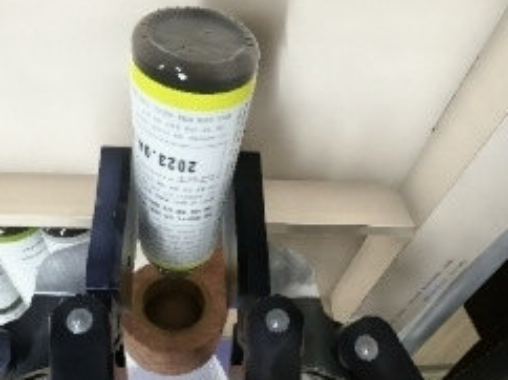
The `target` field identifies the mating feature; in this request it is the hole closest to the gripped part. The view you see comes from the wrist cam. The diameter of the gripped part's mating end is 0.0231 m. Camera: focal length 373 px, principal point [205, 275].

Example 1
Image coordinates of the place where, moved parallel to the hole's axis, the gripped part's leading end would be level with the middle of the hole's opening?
[172, 309]
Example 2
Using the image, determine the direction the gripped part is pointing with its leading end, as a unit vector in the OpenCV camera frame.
[-0.12, 0.52, 0.84]
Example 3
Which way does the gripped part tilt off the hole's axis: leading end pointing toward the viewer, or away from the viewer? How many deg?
away, 4°
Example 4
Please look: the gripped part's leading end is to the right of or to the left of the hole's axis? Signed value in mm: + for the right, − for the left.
0
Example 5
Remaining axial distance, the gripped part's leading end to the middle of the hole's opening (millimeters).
34 mm
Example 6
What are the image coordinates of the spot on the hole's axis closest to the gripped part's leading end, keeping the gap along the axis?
[177, 249]
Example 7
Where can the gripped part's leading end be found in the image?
[175, 258]
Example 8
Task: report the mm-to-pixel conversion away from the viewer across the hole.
2.1
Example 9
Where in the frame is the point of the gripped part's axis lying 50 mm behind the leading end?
[188, 130]
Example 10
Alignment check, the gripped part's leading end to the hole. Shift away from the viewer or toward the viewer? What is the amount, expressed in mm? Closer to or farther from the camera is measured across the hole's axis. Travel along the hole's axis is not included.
away, 4 mm
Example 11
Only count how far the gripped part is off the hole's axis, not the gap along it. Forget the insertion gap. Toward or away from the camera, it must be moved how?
Away from the camera
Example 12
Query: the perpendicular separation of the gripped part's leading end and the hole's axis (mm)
4 mm
